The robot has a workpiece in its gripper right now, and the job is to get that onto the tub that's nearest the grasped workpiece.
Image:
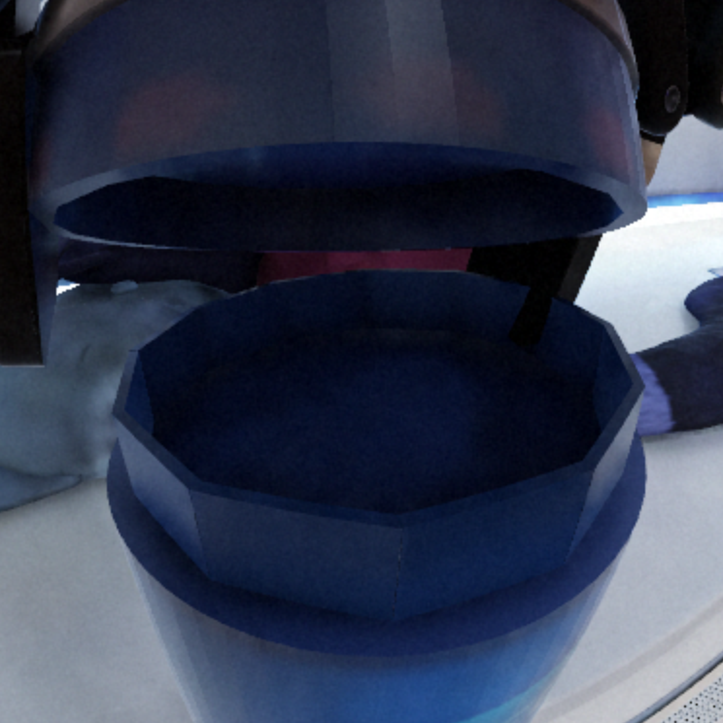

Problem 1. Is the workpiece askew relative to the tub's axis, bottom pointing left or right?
left
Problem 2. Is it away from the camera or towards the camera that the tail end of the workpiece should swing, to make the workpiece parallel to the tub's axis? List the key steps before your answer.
If it were straight, the workpiece would be seen about 79° from end-on
It's seen about 97° from end-on
Its tail end leans 97 - 79 = 18° away from the camera, so its bottom points towards the camera
Final answer: towards
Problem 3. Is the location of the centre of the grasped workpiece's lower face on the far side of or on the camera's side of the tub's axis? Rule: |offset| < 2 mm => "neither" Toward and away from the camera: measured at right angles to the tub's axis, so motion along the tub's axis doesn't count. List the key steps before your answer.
Bottom at (337, 227), tub at (378, 337)
Gap along the axis ≈ 13.6 mm
Pushed straight on, it lands at (345, 329)
Its miss has a component of 9.7 px away from the camera
Scale that way ≈ 2.98 px/mm
Offset = 9.7 / 2.98 = 3.3 mm
Final answer: far side
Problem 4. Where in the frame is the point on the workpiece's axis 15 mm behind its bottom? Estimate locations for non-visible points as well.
(333, 113)
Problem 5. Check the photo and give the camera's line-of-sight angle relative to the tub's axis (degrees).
67 degrees
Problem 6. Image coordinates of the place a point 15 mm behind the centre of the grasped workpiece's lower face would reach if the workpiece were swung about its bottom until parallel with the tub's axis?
(324, 106)
